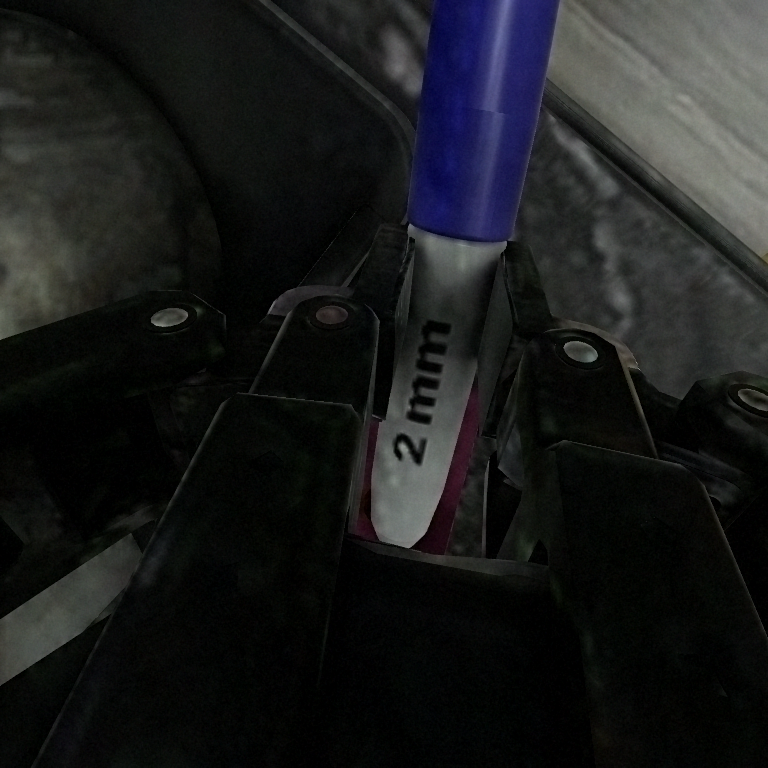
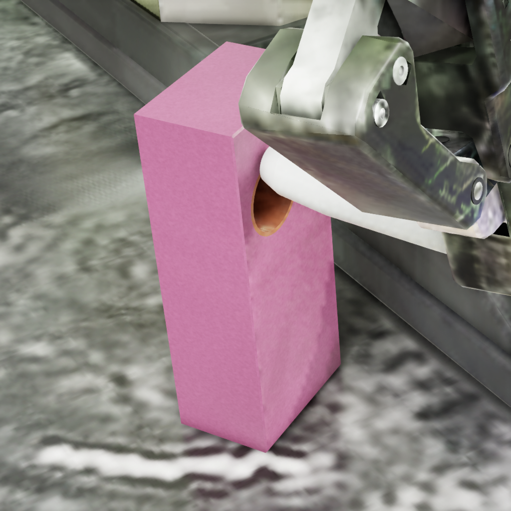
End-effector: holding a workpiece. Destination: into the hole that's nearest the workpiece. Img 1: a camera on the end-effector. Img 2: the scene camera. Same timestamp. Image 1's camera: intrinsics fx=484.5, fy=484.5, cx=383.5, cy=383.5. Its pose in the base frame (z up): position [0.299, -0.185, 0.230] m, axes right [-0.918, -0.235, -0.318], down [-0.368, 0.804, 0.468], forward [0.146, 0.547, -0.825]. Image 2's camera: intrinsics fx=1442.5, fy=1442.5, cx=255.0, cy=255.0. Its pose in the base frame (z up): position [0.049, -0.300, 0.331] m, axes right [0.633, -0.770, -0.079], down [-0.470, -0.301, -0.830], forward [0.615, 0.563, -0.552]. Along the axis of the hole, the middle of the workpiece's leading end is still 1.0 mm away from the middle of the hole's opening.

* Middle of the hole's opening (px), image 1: [398, 506]
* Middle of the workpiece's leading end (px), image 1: [396, 536]
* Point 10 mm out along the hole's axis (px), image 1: [403, 481]
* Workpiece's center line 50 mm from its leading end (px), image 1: [426, 377]
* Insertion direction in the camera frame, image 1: [-0.11, 0.85, 0.52]
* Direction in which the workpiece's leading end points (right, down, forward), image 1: [-0.12, 0.87, 0.48]
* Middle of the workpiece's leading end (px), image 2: [268, 162]
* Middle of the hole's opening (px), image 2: [274, 194]
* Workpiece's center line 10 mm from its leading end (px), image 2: [301, 171]
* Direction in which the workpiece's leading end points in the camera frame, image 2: [-0.85, -0.27, 0.44]
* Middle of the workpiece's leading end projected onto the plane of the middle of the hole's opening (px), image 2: [265, 161]
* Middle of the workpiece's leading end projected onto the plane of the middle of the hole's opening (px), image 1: [395, 539]
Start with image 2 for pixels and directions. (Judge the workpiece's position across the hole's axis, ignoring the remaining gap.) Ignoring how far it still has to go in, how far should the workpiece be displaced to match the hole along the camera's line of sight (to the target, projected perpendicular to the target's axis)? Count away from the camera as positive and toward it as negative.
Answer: +9.3 mm
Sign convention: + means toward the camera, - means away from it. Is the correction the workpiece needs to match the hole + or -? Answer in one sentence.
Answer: The correction is -.
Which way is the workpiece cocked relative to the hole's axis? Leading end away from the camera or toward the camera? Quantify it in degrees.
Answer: Toward, 2°
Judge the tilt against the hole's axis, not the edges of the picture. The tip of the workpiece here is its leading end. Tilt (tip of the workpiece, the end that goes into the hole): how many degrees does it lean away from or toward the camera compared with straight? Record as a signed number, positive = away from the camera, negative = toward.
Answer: -2°
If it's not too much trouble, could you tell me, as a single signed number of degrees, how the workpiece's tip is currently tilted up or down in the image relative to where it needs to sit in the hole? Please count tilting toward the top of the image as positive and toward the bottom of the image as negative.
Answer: +2°
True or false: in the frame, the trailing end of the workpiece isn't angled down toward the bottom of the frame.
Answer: False
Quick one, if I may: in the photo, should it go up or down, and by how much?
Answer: Down, 8.2 mm
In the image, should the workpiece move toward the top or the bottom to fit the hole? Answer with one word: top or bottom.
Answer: bottom
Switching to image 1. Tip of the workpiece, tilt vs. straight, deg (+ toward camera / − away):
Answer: 3°
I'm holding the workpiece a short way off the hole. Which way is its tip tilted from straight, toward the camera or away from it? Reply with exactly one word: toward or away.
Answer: toward
